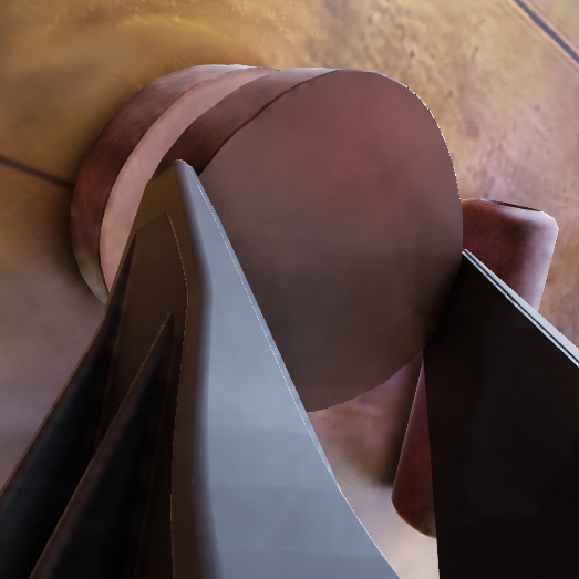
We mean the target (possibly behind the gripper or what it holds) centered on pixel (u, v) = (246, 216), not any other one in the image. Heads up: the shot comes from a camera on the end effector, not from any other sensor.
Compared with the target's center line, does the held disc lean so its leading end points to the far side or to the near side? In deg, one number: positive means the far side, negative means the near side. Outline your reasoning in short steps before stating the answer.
If it were straight, the held disc would be seen about 38° from end-on
It's seen about 31° from end-on
Its tail end leans 38 - 31 = 7° to the near side, so its leading end points to the far side
So: +7

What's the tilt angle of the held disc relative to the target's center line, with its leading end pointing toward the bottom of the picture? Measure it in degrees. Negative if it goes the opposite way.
-4

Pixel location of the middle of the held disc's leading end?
(284, 227)

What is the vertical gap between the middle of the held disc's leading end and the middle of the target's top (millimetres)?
14.6 mm

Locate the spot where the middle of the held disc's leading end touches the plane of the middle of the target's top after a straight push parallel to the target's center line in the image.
(247, 213)

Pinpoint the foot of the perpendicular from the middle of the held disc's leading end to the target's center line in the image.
(283, 231)

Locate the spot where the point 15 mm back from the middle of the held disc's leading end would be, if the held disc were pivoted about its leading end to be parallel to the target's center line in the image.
(330, 245)
